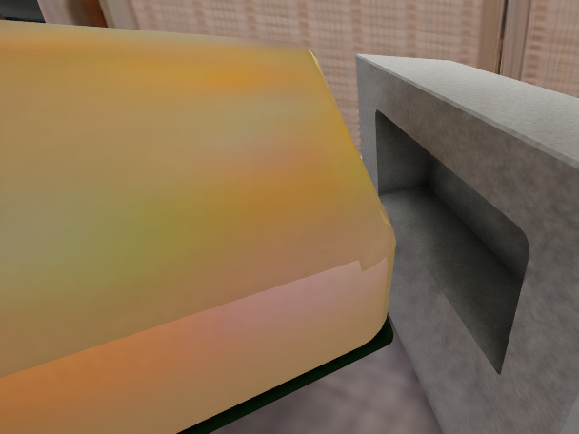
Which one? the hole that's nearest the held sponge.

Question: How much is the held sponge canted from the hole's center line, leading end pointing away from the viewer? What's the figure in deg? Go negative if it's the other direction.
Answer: -1

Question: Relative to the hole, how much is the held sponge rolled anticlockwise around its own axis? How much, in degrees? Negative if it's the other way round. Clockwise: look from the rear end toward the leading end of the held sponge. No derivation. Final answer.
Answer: -16
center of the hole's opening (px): (421, 208)
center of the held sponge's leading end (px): (346, 166)
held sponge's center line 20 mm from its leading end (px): (236, 182)
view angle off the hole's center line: 69 degrees
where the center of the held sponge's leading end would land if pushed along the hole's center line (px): (413, 157)
